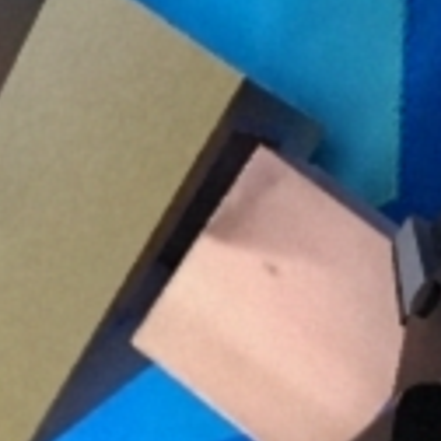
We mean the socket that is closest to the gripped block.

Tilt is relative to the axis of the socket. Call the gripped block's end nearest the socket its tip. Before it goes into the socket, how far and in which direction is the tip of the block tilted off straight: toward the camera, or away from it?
5° away from the camera

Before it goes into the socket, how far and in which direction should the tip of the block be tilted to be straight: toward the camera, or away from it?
5° toward the camera

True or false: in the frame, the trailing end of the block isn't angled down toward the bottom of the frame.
False
